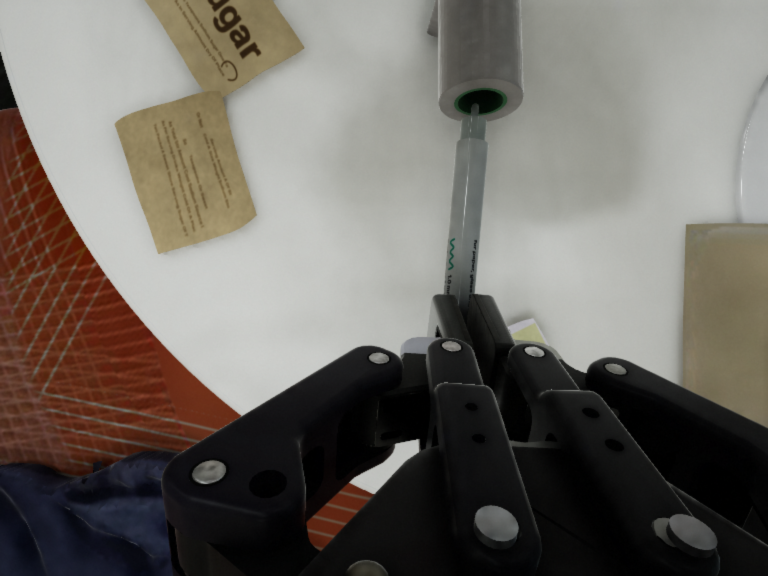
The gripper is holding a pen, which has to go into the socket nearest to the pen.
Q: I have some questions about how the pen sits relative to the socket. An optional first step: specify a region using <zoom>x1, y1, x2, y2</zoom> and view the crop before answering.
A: <zoom>390, 40, 580, 230</zoom>
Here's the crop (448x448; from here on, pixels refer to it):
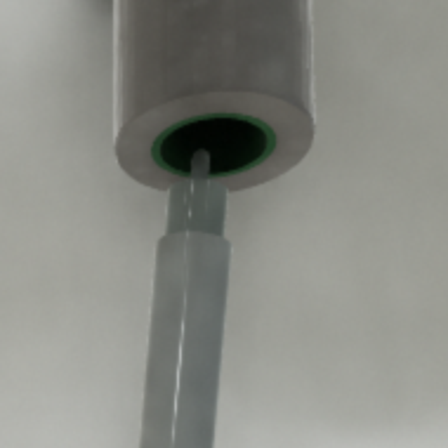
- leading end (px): (201, 150)
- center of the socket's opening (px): (213, 147)
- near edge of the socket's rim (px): (213, 118)
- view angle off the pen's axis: 65°
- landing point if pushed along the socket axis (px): (201, 137)
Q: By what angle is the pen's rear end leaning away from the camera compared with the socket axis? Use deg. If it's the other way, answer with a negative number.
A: 4
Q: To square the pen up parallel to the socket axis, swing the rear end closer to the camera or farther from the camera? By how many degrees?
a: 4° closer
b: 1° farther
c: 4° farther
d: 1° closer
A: a
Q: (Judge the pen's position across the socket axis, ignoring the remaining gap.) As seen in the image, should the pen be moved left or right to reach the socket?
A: Right
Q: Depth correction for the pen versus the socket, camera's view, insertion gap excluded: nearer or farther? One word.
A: farther
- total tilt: 7°
